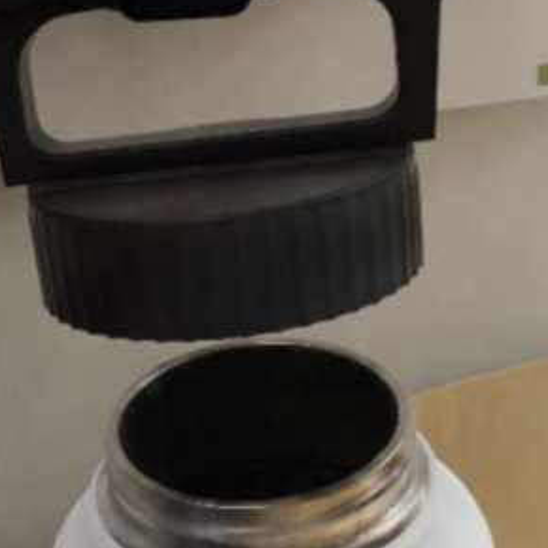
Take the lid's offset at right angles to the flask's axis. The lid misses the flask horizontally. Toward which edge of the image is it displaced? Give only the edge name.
left
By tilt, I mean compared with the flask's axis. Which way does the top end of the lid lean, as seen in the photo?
Left
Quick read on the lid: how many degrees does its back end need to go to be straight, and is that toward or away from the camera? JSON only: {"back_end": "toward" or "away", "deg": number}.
{"back_end": "toward", "deg": 11}
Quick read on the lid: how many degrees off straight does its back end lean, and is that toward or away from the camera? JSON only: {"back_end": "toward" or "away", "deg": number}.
{"back_end": "away", "deg": 11}
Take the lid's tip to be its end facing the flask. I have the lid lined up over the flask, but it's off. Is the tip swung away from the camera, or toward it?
Toward the camera.
